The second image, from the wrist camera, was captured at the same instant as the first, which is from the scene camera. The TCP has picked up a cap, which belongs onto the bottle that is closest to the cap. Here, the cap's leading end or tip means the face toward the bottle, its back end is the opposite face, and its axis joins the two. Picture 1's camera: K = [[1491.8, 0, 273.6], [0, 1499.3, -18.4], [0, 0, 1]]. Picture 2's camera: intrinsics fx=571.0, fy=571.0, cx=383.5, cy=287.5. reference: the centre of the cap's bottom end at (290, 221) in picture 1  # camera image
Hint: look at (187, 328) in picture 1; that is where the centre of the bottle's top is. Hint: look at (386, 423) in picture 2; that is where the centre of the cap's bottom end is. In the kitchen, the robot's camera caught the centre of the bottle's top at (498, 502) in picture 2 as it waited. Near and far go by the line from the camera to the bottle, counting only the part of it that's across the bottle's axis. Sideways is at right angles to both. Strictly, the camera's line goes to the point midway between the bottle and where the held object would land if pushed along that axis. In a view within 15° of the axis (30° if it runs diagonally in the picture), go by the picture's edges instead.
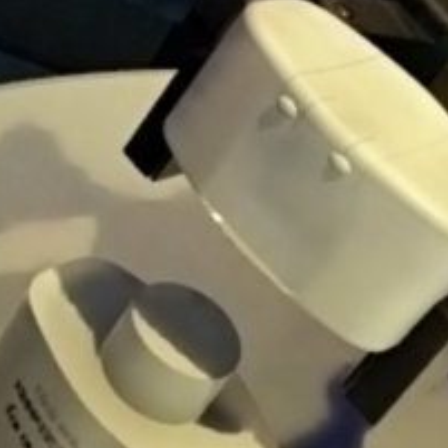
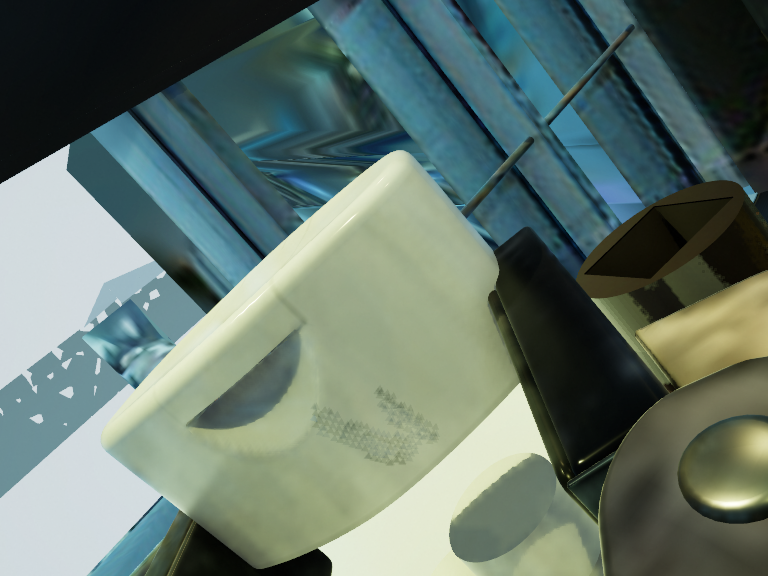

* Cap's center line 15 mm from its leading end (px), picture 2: (298, 339)
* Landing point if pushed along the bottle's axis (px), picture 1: (219, 320)
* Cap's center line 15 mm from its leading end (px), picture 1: (349, 147)

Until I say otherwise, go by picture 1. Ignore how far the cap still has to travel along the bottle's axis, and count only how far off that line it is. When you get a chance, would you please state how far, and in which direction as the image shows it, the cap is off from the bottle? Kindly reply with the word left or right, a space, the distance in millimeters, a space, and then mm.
right 3 mm

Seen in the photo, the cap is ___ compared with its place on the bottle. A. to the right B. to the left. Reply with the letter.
A

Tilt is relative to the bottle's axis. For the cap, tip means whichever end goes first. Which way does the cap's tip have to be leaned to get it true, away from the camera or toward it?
Away

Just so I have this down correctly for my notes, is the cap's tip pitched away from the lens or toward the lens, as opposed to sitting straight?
Toward
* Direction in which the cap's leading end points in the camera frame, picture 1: [-0.54, 0.74, 0.39]

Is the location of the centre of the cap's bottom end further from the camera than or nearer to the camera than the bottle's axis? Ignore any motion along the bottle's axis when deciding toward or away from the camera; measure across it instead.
Further
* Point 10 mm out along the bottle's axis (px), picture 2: (452, 453)

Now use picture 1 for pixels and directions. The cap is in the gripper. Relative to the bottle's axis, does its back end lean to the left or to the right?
Right

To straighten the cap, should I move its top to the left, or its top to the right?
Top to the left
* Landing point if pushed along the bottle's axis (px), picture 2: (497, 541)
